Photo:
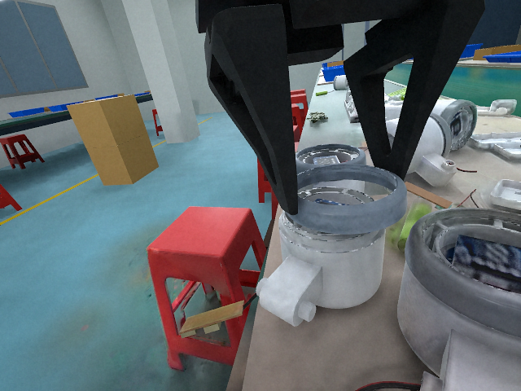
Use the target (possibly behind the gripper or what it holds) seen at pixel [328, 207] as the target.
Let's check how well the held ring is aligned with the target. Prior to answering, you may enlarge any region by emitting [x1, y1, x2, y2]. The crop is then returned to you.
[240, 100, 450, 310]
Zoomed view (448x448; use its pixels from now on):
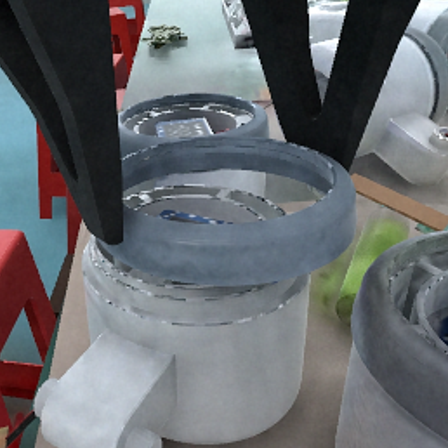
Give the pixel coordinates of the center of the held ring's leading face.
(215, 215)
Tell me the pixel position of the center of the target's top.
(189, 227)
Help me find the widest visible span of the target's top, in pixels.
209
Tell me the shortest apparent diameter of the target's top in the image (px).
104
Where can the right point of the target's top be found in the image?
(298, 228)
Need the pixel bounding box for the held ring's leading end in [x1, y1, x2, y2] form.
[95, 167, 356, 287]
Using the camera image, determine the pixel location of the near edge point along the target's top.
(186, 288)
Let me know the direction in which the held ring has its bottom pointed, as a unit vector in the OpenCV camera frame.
[0.15, 0.89, 0.43]
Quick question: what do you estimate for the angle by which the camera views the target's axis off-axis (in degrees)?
59
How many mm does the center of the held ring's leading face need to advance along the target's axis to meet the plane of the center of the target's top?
5 mm
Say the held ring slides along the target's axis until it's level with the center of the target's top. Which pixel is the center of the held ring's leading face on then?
(215, 234)
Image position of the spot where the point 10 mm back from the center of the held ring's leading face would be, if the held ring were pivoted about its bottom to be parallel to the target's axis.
(215, 179)
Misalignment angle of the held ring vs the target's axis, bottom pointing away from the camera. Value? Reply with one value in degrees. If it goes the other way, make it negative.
-1
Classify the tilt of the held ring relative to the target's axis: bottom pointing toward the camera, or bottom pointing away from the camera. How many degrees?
1° toward
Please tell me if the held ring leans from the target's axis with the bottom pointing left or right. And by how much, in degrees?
1° right
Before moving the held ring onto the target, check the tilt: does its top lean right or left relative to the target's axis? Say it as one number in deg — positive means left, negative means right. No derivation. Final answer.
1
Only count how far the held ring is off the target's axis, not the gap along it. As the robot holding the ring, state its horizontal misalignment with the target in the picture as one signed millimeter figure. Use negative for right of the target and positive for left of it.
-6 mm
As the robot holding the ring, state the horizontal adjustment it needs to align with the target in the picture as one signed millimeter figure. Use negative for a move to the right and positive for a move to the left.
+6 mm
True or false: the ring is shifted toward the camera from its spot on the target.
True
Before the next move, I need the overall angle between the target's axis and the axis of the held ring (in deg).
2
